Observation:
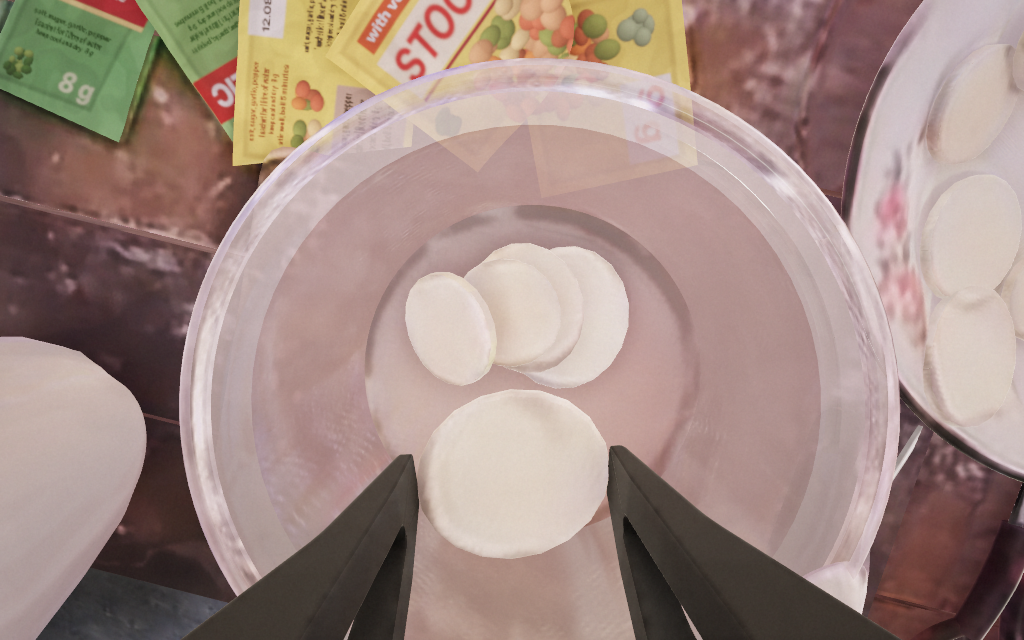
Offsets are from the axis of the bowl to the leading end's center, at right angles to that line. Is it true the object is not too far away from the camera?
No
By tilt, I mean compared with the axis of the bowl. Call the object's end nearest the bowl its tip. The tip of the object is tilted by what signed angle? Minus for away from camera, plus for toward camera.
-4°
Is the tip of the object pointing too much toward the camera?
No
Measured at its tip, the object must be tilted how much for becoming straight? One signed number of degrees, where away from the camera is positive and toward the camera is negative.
-4°
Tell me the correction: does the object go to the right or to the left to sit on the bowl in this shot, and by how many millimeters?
To the right, 3.9 millimeters
